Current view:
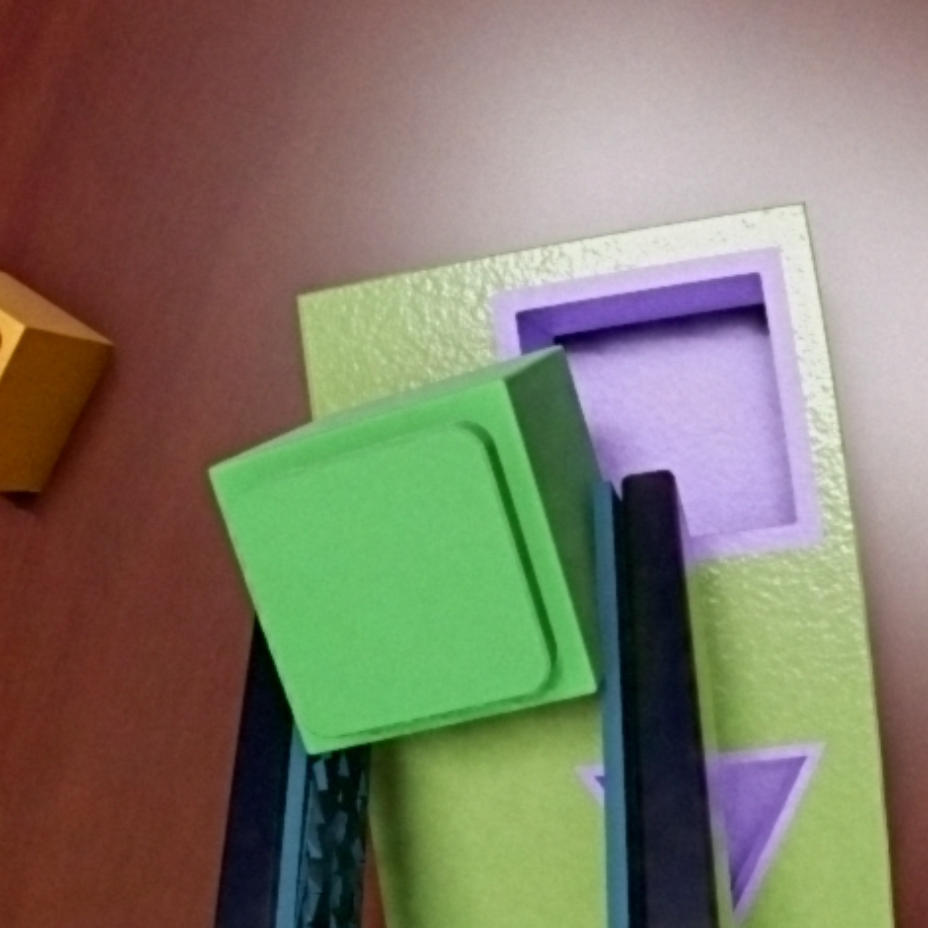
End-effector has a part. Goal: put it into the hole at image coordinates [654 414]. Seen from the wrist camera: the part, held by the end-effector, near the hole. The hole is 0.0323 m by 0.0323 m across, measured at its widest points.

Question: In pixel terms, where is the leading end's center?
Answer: (479, 499)
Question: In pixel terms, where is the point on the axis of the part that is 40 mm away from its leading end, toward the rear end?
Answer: (393, 583)
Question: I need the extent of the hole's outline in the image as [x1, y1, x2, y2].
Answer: [514, 271, 797, 556]
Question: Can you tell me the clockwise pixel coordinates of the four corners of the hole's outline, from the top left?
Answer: (514, 311), (760, 271), (797, 523), (548, 556)
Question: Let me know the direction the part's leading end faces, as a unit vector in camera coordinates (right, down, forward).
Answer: [0.21, -0.30, 0.93]
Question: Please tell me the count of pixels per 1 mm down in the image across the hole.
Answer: 7.8
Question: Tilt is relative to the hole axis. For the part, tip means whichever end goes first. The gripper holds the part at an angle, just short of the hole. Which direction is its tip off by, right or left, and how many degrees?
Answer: Left, 3 degrees
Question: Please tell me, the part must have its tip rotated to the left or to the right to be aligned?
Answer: To the right.
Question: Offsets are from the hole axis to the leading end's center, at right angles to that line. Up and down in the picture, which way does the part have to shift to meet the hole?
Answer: Up
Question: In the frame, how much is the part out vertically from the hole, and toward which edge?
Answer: 11.0 mm, toward the bottom edge
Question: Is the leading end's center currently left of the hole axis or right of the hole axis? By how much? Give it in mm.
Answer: Left, 21.4 mm
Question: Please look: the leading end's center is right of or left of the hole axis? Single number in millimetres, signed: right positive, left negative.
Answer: -21.4
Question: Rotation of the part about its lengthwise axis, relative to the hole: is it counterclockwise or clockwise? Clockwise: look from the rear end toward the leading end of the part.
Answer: Counterclockwise
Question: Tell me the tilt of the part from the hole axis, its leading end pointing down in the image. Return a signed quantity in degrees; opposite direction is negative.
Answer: -12
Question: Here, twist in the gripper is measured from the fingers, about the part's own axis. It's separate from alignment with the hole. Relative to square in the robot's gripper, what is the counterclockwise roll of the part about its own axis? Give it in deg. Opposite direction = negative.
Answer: 6
